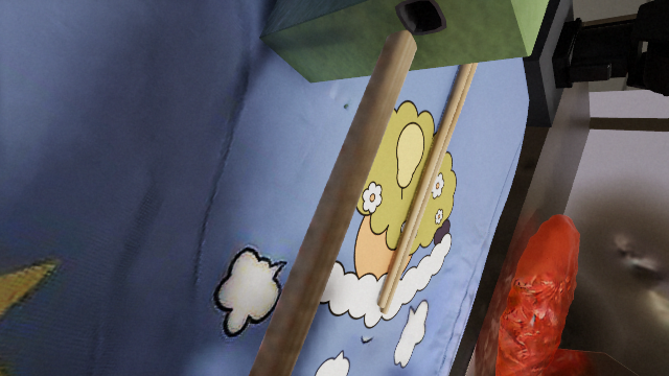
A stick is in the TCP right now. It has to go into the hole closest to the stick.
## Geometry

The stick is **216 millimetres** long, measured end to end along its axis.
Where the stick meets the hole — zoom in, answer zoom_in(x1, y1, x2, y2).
zoom_in(340, 0, 490, 150)
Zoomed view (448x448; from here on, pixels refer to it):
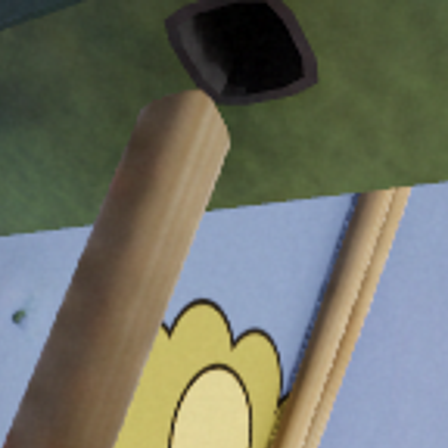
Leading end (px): (189, 117)
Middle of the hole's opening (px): (241, 51)
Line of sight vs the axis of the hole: 50°
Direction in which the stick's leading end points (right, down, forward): [0.36, -0.90, 0.25]
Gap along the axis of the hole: 5 mm
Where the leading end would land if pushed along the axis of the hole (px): (208, 70)
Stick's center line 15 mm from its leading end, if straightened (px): (124, 278)
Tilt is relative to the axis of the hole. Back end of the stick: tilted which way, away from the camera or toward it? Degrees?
Toward the camera, 6°
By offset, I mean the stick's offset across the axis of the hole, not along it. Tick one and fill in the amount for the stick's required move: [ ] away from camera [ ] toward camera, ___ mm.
Toward camera, 3 mm
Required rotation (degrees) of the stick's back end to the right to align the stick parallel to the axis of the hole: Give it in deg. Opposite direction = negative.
0
